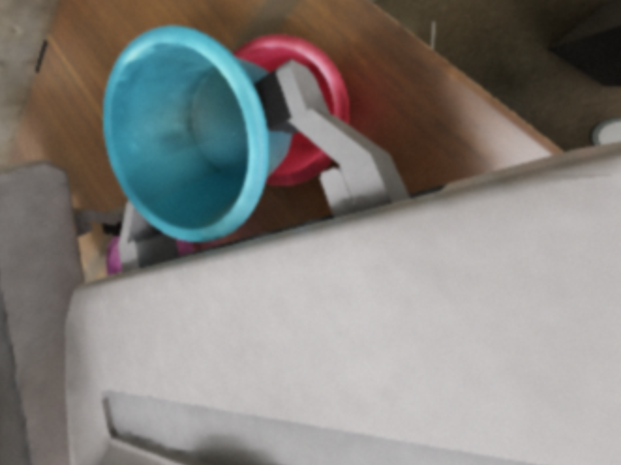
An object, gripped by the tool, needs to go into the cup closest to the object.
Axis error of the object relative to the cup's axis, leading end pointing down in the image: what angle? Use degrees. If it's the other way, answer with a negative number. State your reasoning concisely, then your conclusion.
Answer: Leading end at (238,121)
30 mm back along its center line: (197,132)
If it were straight, that would be at (196,128)
The difference has a component of 3.3 px down in the image
At about 2.57 px/mm, that's 3.3 / 2.57 = 1.3 mm
Its tail end leans asin(1.3 / 30) = 2° that way, so its leading end points up in the image
Answer: -2
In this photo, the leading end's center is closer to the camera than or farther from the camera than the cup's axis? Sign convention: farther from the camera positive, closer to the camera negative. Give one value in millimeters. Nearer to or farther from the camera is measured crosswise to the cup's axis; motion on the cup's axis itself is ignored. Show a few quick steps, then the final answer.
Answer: Leading end at (238,121), cup at (268,112)
Gap along the axis ≈ 6.2 mm
Pushed straight in, it lands at (244,120)
Its miss has a component of 24.7 px farther from the camera
Scale that way ≈ 1.82 px/mm
Offset = 24.7 / 1.82 = 13.6 mm
Answer: 13.6
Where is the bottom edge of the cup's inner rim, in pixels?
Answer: (278,175)
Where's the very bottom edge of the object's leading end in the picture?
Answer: (248,179)
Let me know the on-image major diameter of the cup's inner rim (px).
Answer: 129 px
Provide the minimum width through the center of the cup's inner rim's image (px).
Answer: 116 px
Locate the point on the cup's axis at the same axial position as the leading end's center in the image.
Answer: (262,113)
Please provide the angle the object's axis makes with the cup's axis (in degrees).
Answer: 2°
